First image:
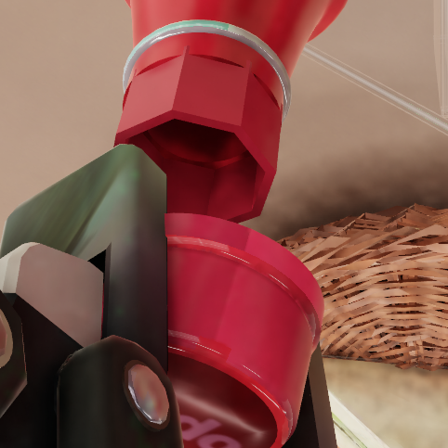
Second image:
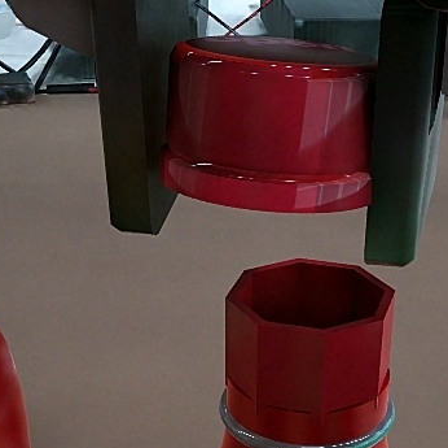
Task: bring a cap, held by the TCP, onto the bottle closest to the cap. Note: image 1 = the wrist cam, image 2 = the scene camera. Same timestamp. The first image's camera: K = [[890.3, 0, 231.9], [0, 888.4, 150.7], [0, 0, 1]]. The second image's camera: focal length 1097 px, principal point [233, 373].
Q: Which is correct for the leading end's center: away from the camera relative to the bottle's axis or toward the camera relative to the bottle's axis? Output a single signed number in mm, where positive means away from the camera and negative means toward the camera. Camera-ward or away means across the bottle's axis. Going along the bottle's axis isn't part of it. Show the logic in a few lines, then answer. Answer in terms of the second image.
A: The second image: leading end at [268, 184], bottle at [310, 293]
The first image: leading end at [212, 288], bottle at [190, 176]
Let g be the gap along the axis, d the offset away from the second image's camera, and s the offset to the right in the second image
s ≈ -6.3 mm
In the second image it looks 14.3 mm out along the axis: 0.9 g + 0.44 d + 0.01 s = 14.3
In the first image it looks 5.6 mm across the axis (right is positive): -0.56 d - 0.83 s = 5.6
Solving: g = 16.3 mm, d = -0.7 mm
So: -0.7
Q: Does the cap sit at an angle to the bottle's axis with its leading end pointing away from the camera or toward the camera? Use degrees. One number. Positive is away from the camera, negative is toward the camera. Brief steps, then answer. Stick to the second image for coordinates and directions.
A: Leading end at [268, 184]
10 mm back along its center line: [275, 108]
If it were straight, that would be at [270, 110]
The difference has a component of 3.2 px away from the camera
At about 2.35 px/mm, that's 3.2 / 2.35 = 1.4 mm
Its tail end leans asin(1.4 / 10) = 8° that way, so its leading end points toward the camera
So: -8
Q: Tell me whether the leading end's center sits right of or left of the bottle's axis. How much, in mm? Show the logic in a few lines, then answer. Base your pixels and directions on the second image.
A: Leading end at [268, 184], bottle at [310, 293]
Gap along the axis ≈ 16.4 mm
Pushed straight on, it lands at [266, 294]
Its miss has a component of 44.6 px left
Scale that way ≈ 7.1 px/mm
Offset = 44.6 / 7.1 = 6.3 mm
So: left, 6.3 mm
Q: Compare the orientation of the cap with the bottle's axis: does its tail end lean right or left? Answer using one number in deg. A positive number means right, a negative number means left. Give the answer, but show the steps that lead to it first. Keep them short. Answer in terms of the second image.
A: Leading end at [268, 184]
10 mm back along its center line: [275, 108]
If it were straight, that would be at [270, 110]
The difference has a component of 5.3 px right
At about 7.75 px/mm, that's 5.3 / 7.75 = 0.7 mm
Its tail end leans asin(0.7 / 10) = 4° that way, so its leading end points left
So: 4
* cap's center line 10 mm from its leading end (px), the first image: [190, 354]
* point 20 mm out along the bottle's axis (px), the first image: [167, 289]
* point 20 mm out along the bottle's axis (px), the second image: [316, 157]
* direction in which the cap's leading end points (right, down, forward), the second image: [-0.08, 0.92, 0.39]
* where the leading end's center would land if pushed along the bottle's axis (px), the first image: [226, 198]
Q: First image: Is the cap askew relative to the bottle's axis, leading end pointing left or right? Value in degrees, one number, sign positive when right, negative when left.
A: 8
